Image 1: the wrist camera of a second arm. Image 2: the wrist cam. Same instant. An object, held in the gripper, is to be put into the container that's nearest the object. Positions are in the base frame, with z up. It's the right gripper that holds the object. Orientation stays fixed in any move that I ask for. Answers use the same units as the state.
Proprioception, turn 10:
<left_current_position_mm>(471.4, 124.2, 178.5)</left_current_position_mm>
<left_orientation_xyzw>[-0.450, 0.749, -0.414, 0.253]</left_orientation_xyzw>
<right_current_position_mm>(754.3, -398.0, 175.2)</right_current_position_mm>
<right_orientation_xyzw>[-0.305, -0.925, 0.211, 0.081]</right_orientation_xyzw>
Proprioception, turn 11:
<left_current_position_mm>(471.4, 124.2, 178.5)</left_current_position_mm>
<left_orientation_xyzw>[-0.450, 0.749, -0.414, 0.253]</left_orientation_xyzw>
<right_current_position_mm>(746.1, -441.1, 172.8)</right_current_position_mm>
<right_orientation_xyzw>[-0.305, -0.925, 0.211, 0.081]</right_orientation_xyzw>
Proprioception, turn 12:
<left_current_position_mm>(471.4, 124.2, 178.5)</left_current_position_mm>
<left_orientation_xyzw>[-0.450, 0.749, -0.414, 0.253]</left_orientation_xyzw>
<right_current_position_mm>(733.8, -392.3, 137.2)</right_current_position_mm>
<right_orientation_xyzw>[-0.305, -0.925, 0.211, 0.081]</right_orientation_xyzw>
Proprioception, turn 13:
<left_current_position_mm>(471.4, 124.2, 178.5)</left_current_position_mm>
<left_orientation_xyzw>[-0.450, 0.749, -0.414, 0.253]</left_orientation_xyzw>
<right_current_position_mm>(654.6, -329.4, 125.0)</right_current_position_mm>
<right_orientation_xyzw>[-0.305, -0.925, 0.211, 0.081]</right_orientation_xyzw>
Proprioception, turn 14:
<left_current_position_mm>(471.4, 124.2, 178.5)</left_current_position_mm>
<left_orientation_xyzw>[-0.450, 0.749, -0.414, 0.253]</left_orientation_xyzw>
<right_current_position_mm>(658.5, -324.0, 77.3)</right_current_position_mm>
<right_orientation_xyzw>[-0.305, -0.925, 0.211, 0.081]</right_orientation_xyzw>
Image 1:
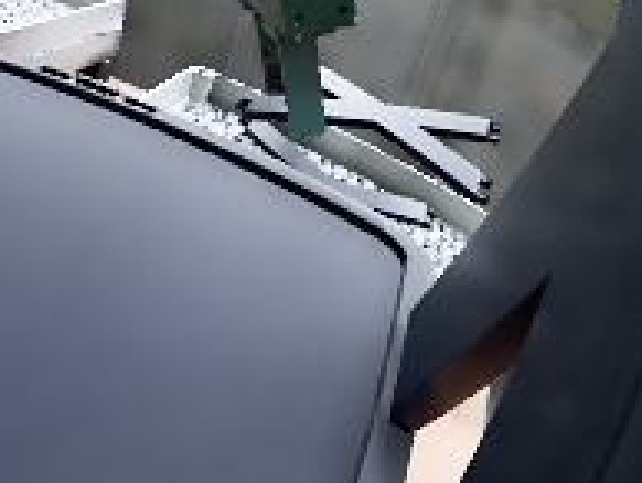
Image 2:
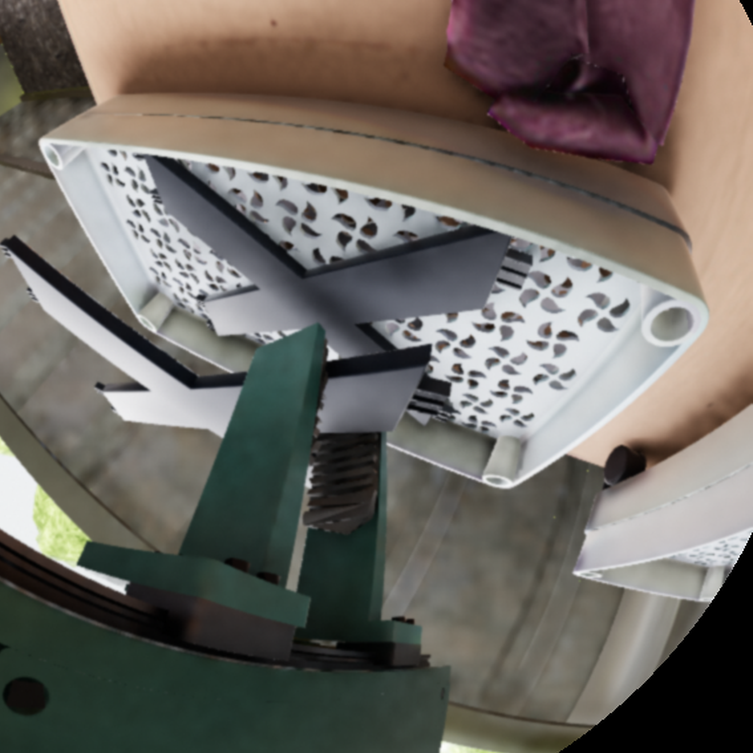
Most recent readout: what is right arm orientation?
[-0.305, -0.925, 0.211, 0.081]
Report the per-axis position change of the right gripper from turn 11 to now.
(-87.6, 117.1, -95.5)
